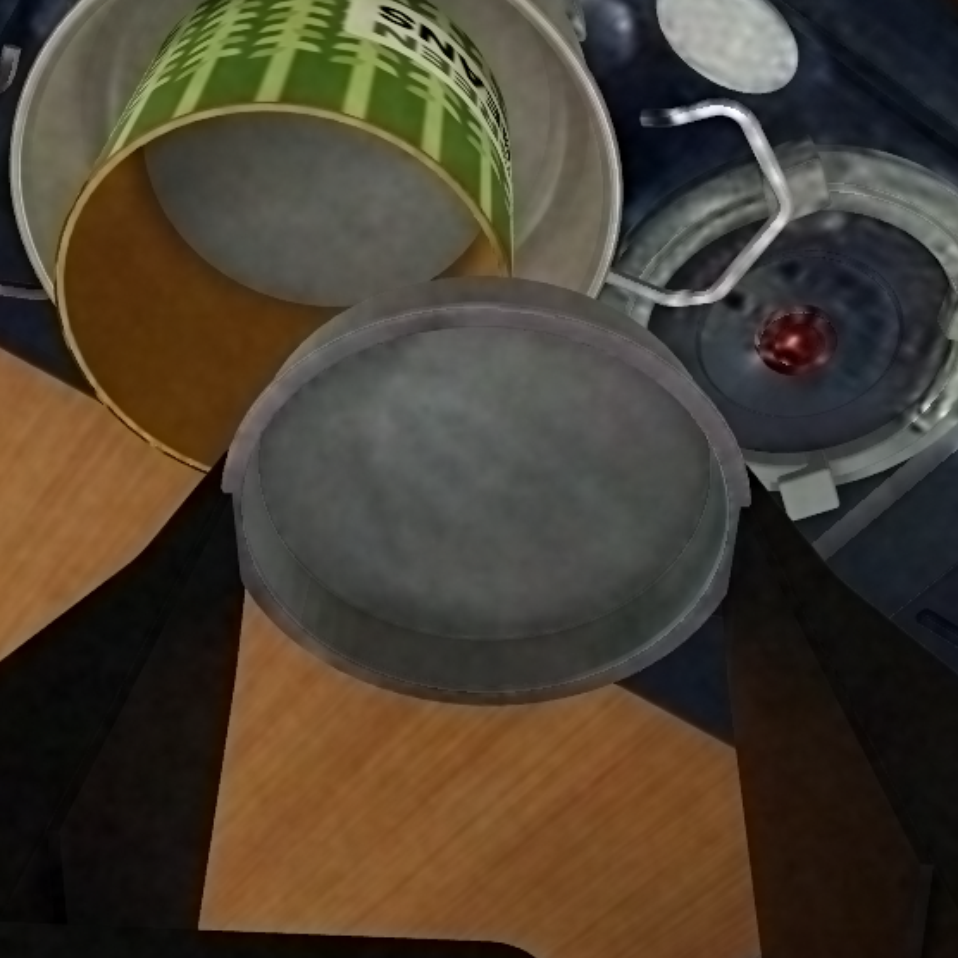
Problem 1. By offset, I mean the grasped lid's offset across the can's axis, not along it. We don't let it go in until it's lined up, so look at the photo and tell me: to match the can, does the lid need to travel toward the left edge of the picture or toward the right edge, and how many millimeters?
Toward the left edge, 28.6 mm
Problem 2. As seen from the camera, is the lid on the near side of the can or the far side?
far
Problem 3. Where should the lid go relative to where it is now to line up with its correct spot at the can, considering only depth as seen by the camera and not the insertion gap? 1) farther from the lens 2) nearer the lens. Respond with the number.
2
